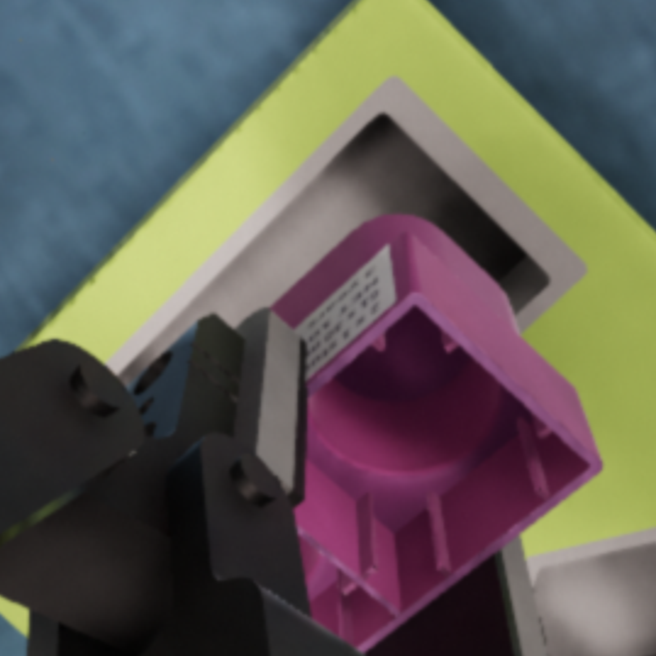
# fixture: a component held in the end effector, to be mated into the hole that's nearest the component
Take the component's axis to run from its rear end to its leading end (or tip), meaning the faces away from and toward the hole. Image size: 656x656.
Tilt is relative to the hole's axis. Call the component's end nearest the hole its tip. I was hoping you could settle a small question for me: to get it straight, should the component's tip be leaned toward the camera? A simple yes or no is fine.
No
